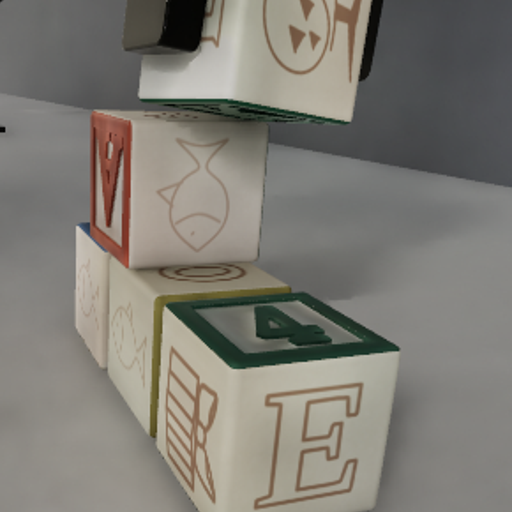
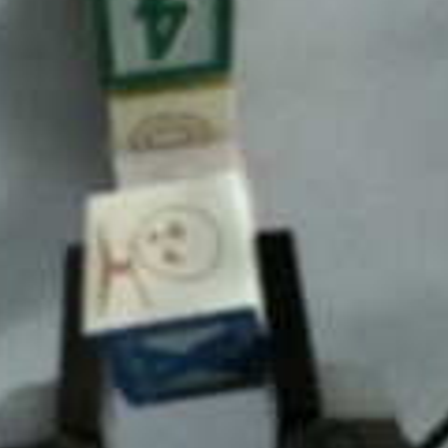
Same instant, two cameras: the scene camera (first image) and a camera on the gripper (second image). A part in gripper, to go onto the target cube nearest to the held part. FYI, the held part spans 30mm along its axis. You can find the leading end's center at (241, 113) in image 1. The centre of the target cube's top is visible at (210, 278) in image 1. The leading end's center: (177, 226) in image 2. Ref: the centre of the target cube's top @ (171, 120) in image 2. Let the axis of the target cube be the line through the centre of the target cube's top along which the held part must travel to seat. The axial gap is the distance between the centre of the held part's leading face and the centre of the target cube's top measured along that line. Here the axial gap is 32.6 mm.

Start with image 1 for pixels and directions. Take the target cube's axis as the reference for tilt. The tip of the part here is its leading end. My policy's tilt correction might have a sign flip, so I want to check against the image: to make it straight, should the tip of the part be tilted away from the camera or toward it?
The tip should be tilted away from the camera.

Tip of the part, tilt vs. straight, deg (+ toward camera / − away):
7°
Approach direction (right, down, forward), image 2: [-0.17, -0.66, 0.73]
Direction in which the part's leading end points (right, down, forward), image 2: [-0.06, -0.73, 0.68]
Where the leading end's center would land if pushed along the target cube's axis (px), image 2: (154, 123)

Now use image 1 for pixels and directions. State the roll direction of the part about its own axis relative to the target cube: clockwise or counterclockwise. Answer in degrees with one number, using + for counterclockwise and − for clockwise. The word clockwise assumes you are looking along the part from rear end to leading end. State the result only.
12

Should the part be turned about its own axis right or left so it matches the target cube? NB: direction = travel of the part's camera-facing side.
Left
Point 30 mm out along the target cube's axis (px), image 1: (221, 127)
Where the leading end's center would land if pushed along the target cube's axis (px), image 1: (228, 277)

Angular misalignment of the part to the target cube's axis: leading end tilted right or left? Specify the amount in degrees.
Left, 4°

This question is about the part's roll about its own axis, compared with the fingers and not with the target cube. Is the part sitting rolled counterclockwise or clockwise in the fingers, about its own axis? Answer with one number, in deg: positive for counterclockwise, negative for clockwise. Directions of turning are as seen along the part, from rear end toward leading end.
11
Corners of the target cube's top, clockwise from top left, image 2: (104, 101), (235, 84), (234, 137), (110, 154)

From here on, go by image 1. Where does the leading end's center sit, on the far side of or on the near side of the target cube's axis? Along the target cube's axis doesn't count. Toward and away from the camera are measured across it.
Far side
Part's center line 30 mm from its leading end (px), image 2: (186, 361)
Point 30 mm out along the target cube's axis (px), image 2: (195, 213)
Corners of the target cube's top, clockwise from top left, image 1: (128, 272), (257, 264), (295, 285), (155, 296)
